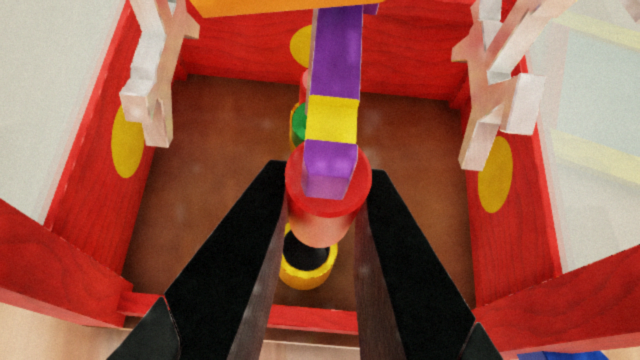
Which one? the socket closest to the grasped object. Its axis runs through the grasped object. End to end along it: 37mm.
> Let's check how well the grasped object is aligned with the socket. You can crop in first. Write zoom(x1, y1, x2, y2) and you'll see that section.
zoom(210, 120, 420, 330)
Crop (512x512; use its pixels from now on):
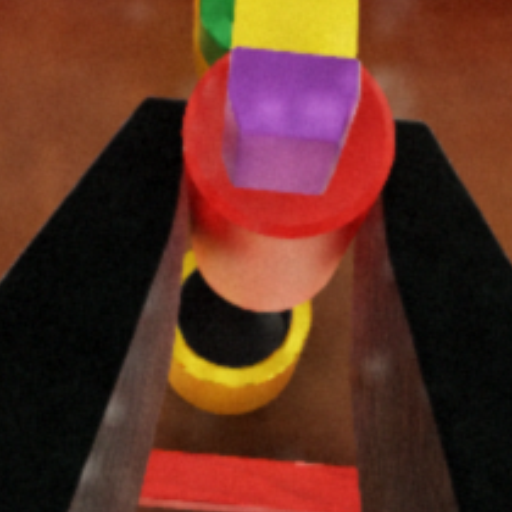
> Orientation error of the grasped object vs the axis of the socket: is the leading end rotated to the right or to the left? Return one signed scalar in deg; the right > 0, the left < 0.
0
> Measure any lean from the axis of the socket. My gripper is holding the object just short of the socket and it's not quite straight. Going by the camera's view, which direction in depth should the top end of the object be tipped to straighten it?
Away from the camera
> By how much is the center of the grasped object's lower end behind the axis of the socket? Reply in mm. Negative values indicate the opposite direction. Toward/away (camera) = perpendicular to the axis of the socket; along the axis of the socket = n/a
-4
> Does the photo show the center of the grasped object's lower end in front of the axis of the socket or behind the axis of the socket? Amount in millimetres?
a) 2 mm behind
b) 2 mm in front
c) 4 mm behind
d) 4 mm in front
d
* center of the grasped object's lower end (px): x=266, y=238
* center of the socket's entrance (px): x=234, y=308
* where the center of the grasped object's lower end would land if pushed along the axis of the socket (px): x=244, y=343
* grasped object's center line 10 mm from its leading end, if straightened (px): x=275, y=198
